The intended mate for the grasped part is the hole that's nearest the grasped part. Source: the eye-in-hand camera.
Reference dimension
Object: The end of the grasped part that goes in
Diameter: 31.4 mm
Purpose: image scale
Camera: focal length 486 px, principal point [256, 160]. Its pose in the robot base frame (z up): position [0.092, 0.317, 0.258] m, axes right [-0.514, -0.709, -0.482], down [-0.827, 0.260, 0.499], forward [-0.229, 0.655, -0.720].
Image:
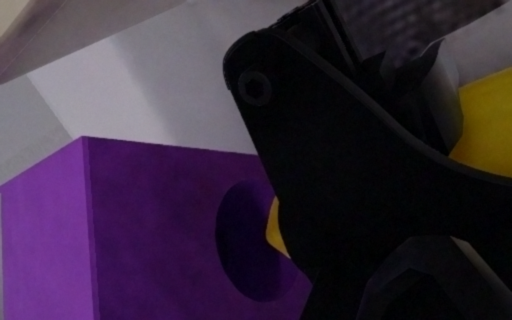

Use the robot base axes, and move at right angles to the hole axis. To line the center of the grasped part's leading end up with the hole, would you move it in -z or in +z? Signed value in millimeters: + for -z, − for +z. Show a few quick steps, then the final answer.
Move down in the image ≈ -0.3 mm, along [-0.87, 0.00, 0.50]
Move away from the camera ≈ 3.5 mm, along [-0.50, 0.00, -0.87]
z: -0.3 × 0.5 + 3.5 × -0.87 = -3.2 mm
So: 3.2

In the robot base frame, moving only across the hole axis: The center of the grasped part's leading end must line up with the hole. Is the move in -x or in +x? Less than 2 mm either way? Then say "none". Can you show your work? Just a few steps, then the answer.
Move down in the image ≈ -0.3 mm, along [-0.87, 0.00, 0.50]
Move away from the camera ≈ 3.5 mm, along [-0.50, 0.00, -0.87]
x: -0.3 × -0.87 + 3.5 × -0.5 = -1.5 mm
So: none

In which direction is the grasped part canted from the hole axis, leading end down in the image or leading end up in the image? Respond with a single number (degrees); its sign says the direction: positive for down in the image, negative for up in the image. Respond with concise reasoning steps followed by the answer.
Leading end at [267, 238]
50 mm back along its center line: [451, 165]
If it were straight, that would be at [446, 200]
The difference has a component of 35.4 px up in the image
At about 4.61 px/mm, that's 35.4 / 4.61 = 7.7 mm
Its tail end leans asin(7.7 / 50) = 9° that way, so its leading end points down in the image
So: 9

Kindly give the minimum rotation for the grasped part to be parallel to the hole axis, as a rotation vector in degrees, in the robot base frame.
[-22, 0, 2]

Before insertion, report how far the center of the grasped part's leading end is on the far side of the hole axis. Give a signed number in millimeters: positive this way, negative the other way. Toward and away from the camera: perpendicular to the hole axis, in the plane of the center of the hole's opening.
-3.5

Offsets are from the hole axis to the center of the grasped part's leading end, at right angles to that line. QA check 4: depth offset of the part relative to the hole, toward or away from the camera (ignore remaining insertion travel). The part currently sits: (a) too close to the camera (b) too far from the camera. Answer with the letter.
a

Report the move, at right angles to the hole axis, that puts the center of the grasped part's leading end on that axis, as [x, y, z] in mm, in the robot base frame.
[-1.5, 0.0, -3.2]

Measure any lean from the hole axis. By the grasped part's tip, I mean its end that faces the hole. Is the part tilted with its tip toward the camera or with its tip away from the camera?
It's tilted 21° with its tip toward the camera.
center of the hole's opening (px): [261, 238]
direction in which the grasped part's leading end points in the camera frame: [-0.86, 0.40, 0.32]
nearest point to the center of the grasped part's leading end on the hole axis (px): [275, 235]
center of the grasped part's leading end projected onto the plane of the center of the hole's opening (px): [253, 241]
